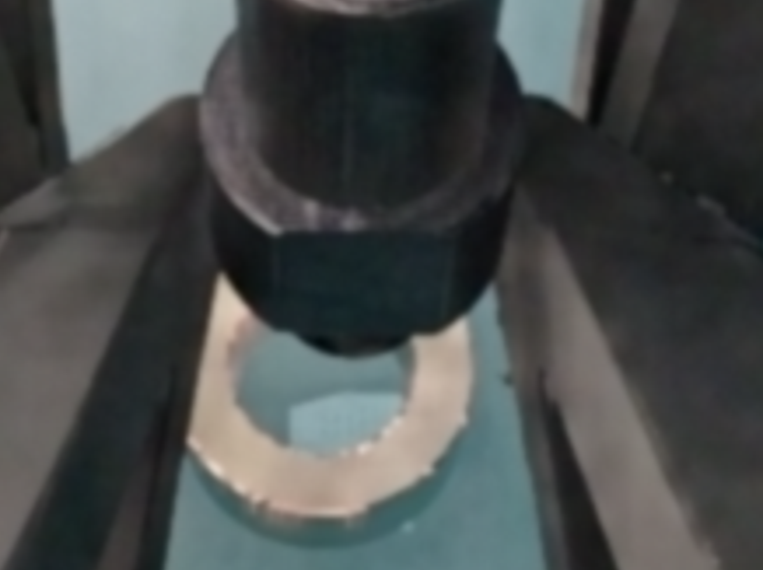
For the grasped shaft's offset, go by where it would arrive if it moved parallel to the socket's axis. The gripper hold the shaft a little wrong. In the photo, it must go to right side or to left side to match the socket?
Left side
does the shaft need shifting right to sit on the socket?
no
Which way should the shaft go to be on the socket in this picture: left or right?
left
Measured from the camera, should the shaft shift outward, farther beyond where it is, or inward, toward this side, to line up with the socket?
Outward
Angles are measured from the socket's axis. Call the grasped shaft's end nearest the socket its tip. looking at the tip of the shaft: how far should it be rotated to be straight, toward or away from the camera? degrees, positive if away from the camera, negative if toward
+2°
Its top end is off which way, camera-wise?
Away from the camera.
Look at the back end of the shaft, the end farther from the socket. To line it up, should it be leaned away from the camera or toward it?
Toward it
